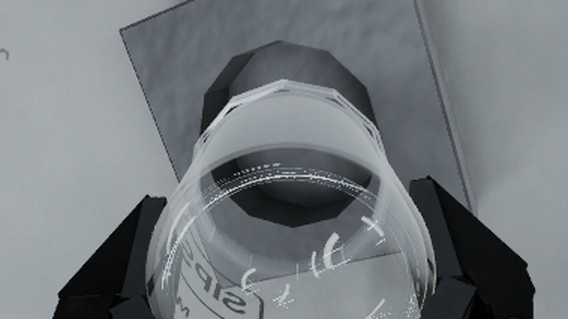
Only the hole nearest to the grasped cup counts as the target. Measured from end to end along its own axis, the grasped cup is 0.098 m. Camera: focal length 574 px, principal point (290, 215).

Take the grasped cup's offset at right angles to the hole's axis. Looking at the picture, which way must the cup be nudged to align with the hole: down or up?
Up
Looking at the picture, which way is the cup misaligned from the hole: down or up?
Down
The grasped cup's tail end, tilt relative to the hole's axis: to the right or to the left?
Right
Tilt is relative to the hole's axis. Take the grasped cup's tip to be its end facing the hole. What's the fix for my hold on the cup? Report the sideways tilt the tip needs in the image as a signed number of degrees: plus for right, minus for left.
16°
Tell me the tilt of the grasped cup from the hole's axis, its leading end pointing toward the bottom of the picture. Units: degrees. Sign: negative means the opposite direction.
0
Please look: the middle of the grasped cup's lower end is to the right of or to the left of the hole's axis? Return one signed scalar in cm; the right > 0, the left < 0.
0.5
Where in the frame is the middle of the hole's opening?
(285, 138)
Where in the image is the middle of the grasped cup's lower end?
(290, 177)
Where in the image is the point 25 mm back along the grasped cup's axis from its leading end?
(290, 197)
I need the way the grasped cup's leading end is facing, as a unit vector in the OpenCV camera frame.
[0.00, -0.35, 0.94]
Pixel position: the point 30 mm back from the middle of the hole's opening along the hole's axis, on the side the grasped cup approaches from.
(262, 156)
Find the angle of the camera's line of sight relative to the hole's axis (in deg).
20
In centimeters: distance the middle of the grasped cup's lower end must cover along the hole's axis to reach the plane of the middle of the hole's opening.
1.1 cm
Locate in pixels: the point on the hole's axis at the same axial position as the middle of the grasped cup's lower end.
(278, 144)
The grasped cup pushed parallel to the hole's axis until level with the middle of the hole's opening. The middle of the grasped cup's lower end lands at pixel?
(297, 170)
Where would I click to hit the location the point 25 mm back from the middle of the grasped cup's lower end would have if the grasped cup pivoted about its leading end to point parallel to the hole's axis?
(271, 195)
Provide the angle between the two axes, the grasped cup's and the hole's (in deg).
16
